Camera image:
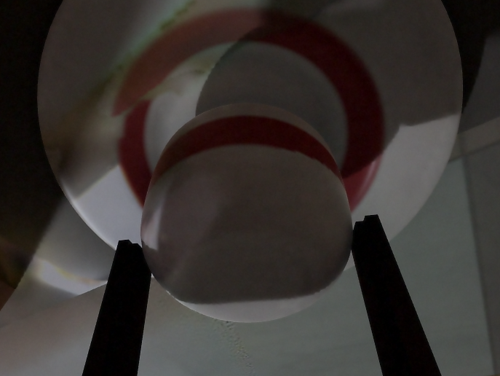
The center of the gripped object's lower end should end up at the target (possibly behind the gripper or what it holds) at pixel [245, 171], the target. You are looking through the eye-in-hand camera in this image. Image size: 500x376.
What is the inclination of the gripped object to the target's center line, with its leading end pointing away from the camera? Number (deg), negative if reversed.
-1
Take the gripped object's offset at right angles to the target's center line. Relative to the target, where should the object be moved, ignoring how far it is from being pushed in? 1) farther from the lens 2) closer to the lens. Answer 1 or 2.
2
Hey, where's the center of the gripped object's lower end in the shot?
[245, 189]
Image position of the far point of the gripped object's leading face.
[246, 251]
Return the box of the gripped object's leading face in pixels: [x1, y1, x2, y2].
[158, 102, 335, 251]
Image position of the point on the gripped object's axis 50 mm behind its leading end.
[244, 280]
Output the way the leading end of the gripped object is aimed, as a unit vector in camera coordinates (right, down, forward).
[0.04, -0.62, 0.78]
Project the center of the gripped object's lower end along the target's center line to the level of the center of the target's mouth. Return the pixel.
[245, 186]
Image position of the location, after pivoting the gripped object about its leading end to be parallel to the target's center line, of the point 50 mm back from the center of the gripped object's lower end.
[247, 279]
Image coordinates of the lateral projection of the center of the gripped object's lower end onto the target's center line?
[245, 174]
